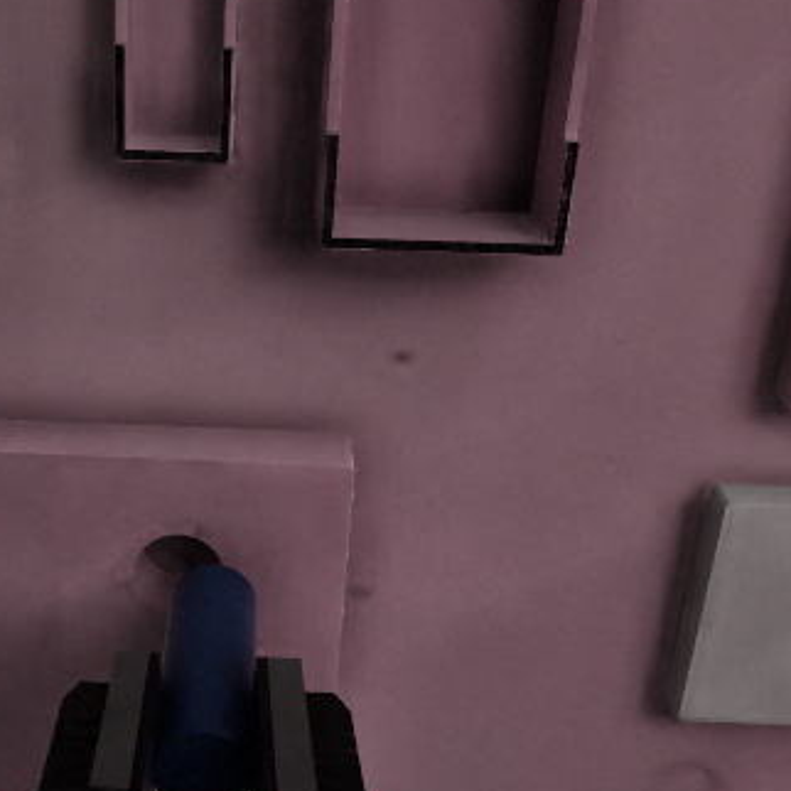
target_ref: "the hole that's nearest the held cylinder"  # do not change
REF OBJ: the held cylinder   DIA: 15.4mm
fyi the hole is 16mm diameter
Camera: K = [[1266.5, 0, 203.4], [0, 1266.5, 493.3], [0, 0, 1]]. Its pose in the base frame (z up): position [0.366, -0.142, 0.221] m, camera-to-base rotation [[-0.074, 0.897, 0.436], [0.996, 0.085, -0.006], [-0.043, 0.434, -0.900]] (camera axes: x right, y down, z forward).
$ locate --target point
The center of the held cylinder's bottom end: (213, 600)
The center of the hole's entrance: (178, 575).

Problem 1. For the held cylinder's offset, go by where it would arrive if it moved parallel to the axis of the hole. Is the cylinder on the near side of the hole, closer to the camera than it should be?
No
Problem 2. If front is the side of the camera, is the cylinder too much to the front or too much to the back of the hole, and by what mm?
Too much to the back, 1 mm.
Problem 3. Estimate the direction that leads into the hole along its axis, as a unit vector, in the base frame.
[0.00, 0.00, -1.00]
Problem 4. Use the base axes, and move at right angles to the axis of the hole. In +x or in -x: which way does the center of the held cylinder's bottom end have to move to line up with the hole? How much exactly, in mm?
-x, 1 mm
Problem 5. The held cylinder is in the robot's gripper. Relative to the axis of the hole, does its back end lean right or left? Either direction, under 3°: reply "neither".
neither
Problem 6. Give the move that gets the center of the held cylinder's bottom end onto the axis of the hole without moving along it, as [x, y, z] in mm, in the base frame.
[-1.4, -6.7, 0.0]
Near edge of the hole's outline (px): (182, 535)
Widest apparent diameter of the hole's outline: 88 px
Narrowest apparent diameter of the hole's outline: 77 px
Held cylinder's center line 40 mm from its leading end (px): (204, 735)
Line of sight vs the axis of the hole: 30°
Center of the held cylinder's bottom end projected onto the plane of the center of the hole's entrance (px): (214, 585)
